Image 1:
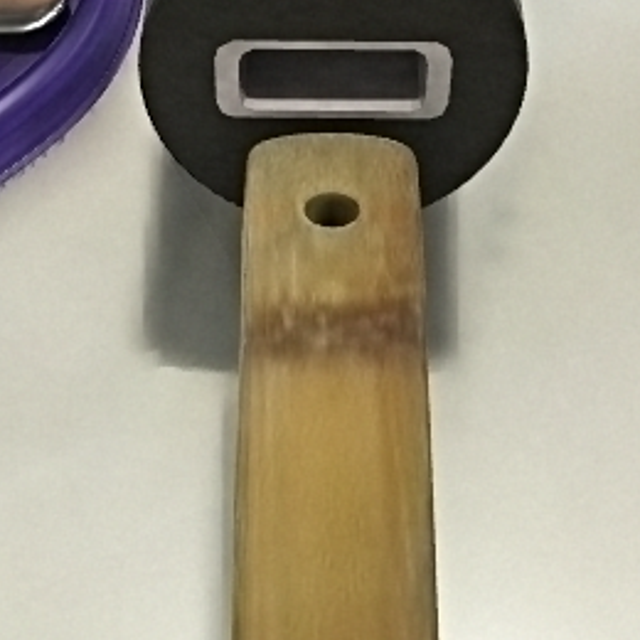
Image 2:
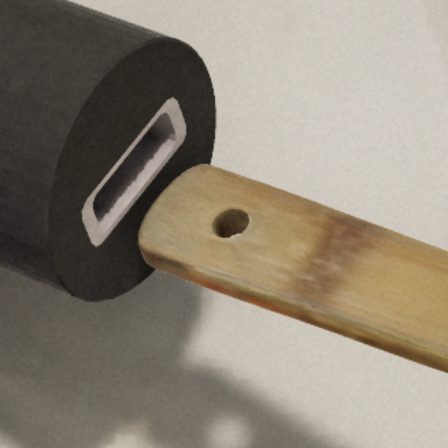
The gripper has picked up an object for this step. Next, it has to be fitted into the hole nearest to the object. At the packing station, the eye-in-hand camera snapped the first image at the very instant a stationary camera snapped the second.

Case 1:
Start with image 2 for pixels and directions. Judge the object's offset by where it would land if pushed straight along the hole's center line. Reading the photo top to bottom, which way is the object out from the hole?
Toward the bottom

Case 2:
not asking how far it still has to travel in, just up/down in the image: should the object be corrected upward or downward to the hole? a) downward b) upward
b

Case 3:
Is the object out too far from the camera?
Yes
